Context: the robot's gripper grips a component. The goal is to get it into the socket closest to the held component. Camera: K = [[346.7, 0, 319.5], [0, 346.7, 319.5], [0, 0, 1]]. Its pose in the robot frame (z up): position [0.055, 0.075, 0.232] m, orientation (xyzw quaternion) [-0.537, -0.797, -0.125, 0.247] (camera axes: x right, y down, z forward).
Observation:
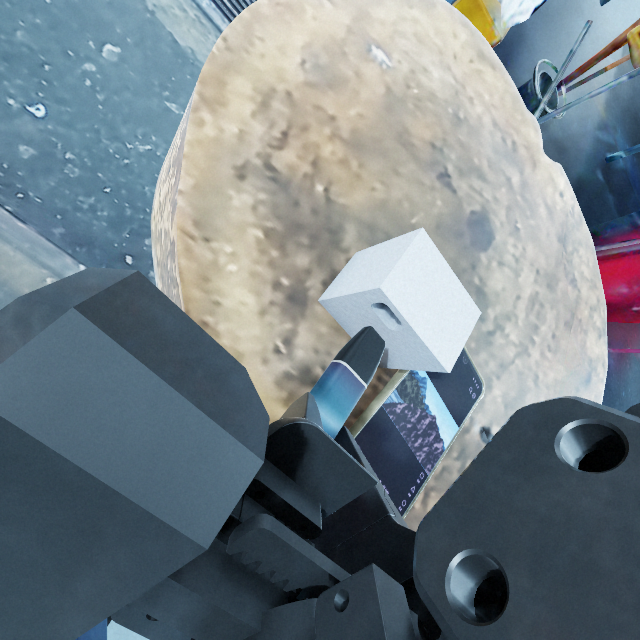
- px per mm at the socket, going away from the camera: 0.9
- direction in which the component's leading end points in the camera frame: [0.56, -0.71, 0.42]
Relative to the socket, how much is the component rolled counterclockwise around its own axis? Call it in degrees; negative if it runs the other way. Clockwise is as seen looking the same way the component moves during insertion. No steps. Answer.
1
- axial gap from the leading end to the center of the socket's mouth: 14.2 mm
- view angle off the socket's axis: 59 deg
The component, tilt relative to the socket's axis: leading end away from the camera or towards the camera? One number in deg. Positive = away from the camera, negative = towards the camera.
1
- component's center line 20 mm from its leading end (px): (356,363)
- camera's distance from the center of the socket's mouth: 19.4 cm
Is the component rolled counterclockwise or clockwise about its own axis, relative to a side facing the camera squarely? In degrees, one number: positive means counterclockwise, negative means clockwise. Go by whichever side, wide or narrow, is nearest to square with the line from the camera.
-31
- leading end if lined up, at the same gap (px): (374,336)
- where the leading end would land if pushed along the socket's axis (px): (389,315)
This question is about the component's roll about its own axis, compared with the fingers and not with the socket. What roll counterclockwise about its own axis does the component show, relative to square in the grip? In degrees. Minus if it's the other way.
-1
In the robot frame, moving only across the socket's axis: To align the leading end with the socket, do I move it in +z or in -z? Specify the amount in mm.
2.1 mm -z
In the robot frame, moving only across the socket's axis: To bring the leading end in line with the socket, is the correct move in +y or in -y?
+y
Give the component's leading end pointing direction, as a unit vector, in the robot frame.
[-0.93, 0.36, -0.01]
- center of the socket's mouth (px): (387,317)
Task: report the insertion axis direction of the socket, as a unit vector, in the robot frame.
[-0.94, 0.35, 0.00]
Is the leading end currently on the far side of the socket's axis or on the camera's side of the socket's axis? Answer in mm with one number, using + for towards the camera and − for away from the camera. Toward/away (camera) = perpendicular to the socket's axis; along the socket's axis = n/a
2.4
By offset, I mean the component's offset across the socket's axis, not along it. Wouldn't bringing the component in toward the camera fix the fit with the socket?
No
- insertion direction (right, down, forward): [0.56, -0.72, 0.41]
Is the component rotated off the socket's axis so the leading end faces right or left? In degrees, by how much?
0 deg
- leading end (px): (376,334)
